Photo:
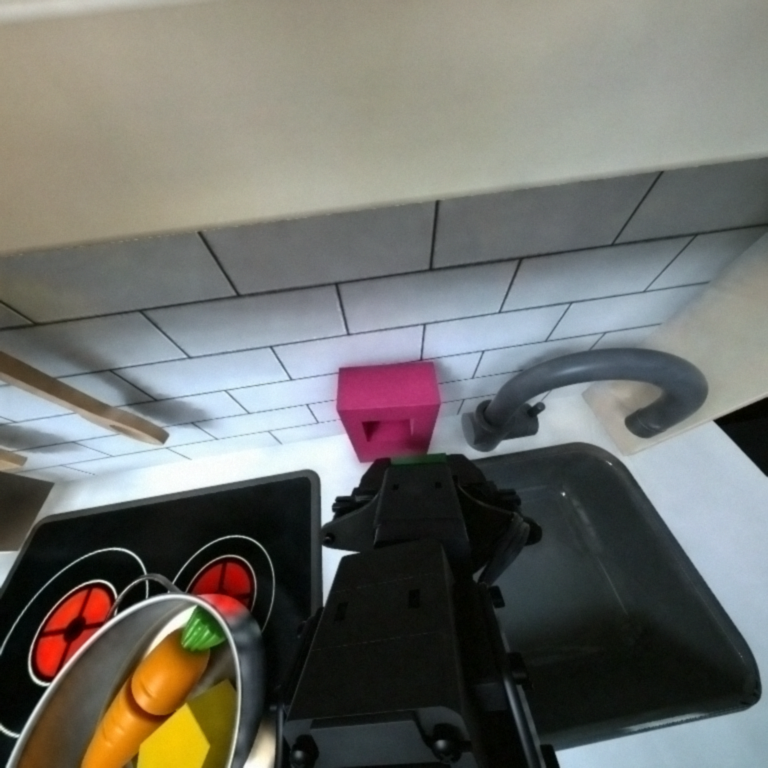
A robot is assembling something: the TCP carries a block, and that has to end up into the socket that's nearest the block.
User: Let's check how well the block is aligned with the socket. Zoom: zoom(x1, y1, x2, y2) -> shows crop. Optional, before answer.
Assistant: zoom(310, 340, 490, 520)
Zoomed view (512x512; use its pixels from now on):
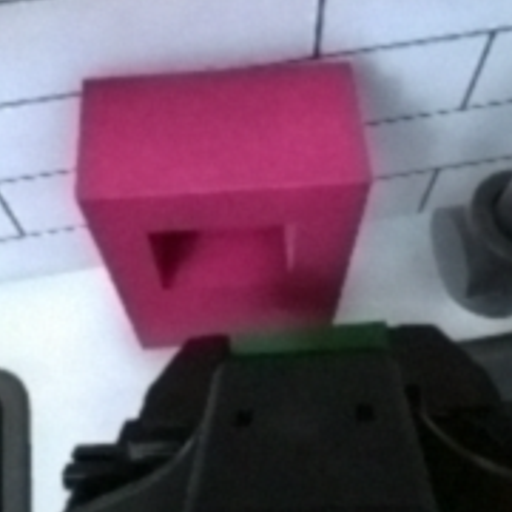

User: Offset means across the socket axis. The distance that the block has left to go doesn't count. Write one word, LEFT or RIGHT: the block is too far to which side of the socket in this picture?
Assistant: RIGHT

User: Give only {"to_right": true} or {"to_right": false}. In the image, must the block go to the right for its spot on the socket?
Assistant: {"to_right": false}

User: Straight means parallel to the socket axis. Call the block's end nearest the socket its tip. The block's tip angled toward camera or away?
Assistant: toward

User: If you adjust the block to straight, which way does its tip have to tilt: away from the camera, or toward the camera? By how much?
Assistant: Away from the camera, 13 degrees

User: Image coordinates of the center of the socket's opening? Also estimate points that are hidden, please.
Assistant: [224, 259]

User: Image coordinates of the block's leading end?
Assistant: [308, 333]

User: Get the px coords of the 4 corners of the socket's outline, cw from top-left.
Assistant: [146, 232], [296, 223], [289, 282], [163, 289]

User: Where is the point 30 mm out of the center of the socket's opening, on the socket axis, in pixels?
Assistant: [230, 371]

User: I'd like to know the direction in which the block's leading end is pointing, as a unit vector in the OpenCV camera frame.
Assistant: [-0.06, -0.93, 0.36]

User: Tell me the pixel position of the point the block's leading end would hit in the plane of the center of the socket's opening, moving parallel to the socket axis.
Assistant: [299, 255]
